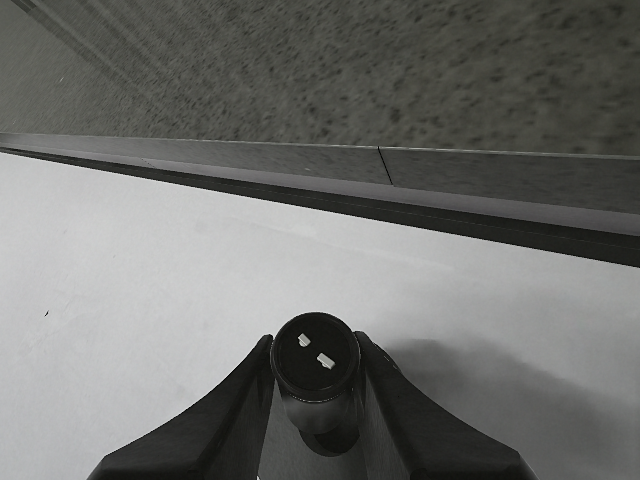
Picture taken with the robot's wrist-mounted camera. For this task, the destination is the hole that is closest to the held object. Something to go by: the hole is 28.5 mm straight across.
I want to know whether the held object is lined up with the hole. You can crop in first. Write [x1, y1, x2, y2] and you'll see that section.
[220, 260, 440, 480]
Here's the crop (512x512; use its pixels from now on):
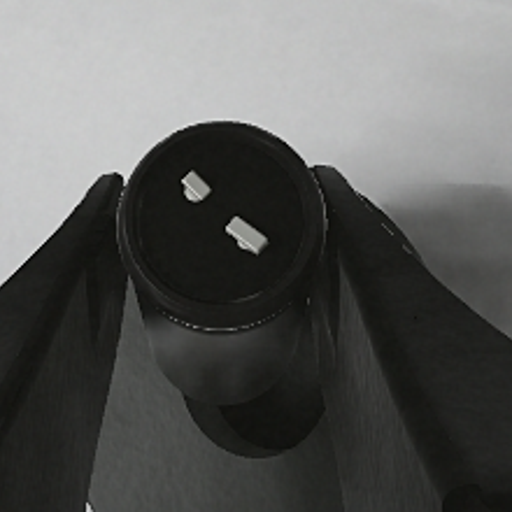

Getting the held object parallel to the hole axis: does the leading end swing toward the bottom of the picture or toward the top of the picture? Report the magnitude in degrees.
up, 11 deg

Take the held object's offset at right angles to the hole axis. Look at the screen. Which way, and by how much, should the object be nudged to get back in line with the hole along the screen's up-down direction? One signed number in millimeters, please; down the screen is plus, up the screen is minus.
+6.3 mm

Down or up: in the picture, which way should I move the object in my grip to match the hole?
down

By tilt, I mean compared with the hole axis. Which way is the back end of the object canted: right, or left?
It's canted right.

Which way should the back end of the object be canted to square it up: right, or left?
It should be canted left.
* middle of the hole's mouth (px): (254,358)
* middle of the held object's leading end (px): (223,317)
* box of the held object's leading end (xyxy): [148, 241, 299, 407]
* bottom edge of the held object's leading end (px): (223,407)
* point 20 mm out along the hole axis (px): (233,350)
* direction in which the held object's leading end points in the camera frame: [0.00, 0.72, 0.69]
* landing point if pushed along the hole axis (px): (227,319)
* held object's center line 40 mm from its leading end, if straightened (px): (164,283)
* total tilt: 16 deg
